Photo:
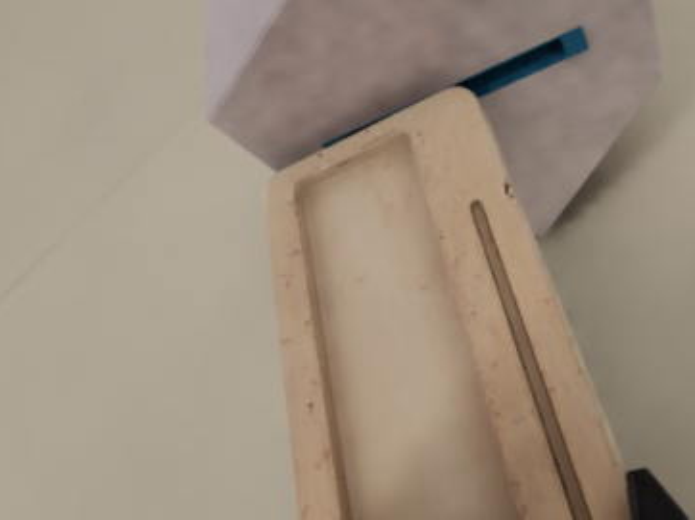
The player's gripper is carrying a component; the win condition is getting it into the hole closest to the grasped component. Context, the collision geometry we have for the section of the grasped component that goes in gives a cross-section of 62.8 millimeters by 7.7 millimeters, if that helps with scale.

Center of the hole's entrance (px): [450, 98]
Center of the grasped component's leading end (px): [365, 137]
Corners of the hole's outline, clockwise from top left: [339, 138], [560, 37], [567, 56], [354, 152]
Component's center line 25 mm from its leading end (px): [385, 218]
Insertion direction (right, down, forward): [-0.18, -0.80, 0.57]
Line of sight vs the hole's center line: 52 degrees
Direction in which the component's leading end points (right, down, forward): [-0.21, -0.80, 0.56]
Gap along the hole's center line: 4.4 mm
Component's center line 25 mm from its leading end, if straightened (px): [382, 218]
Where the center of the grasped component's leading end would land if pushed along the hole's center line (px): [363, 124]
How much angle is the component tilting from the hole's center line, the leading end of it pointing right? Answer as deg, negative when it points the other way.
-2
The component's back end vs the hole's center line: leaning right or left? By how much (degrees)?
Right, 2 degrees
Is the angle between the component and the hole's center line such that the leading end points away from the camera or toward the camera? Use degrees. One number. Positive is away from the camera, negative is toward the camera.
-1
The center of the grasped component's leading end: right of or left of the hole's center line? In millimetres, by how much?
Left, 24.2 mm
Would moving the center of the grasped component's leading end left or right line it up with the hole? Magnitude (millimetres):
Right, 24.2 mm
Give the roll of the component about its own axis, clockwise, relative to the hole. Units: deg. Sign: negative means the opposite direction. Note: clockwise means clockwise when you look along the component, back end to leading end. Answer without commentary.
-1
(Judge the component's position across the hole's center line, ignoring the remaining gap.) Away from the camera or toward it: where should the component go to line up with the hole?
Toward it
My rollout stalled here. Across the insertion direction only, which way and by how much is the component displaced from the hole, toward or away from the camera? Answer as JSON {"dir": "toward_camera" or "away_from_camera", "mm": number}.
{"dir": "away_from_camera", "mm": 1.5}
